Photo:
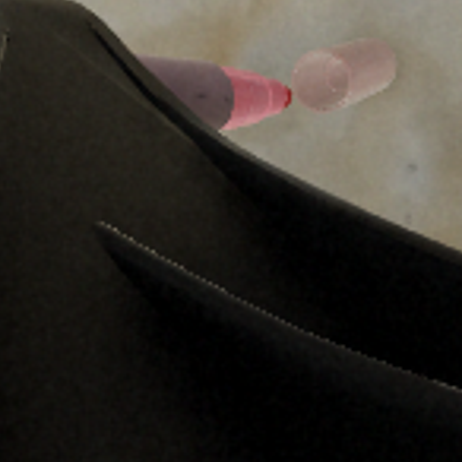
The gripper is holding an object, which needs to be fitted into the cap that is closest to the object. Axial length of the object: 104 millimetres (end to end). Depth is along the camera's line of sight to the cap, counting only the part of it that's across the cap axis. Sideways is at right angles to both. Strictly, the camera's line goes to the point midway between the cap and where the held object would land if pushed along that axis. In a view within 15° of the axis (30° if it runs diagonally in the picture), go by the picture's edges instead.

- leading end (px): (286, 96)
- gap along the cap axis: 23.0 mm
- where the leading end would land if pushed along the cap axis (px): (324, 83)
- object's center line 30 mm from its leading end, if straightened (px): (215, 120)
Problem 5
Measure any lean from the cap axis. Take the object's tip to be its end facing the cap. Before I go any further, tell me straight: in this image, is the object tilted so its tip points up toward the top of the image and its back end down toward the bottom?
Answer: No
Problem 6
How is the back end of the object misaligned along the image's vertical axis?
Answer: Tilted up
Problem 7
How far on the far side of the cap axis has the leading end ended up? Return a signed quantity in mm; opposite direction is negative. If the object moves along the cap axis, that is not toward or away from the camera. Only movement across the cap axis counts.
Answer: -0.6
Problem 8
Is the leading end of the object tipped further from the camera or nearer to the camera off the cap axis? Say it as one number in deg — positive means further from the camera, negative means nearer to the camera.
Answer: -7
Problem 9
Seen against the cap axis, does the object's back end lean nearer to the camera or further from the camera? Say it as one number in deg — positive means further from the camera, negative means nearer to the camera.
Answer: +7
